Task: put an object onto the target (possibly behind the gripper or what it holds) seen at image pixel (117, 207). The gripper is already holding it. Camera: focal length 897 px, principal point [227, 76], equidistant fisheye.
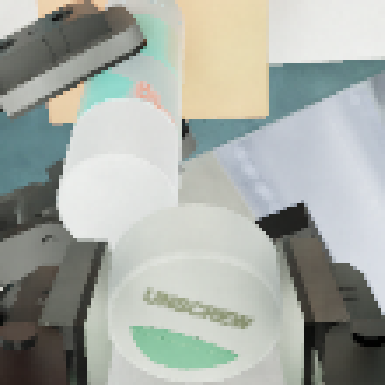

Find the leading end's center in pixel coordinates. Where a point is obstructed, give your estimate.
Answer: [194, 273]
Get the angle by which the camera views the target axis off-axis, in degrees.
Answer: 35°
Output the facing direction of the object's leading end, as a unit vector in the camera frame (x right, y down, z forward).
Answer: [-0.04, -0.45, 0.89]
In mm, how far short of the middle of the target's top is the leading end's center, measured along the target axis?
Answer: 17.9 mm
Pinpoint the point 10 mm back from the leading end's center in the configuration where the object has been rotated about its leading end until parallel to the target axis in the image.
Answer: [194, 308]
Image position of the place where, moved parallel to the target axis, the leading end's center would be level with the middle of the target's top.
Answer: [195, 217]
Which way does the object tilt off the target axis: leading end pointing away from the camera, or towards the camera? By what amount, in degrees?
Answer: Towards, 1°
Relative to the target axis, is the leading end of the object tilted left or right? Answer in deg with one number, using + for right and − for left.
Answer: -1
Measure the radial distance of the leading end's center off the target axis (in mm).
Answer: 15.8 mm
